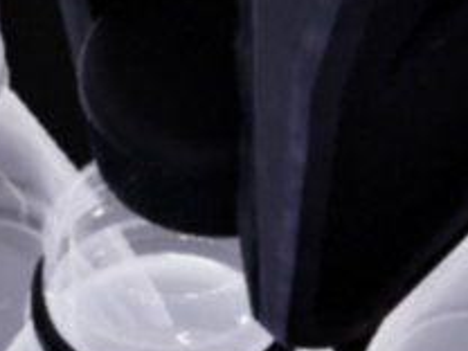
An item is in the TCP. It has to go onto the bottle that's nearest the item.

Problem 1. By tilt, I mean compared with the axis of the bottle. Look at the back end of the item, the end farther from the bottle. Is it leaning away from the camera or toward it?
Toward it

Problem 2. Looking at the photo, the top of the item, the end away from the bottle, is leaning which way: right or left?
left

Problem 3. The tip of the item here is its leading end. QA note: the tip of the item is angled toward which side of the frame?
Right

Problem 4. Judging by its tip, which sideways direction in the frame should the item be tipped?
Left

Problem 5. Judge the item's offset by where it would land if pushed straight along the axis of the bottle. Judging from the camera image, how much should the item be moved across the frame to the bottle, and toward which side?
6 mm toward the left

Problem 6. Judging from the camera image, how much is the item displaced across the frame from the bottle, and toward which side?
6 mm toward the right

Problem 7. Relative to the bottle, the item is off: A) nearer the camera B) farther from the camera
B
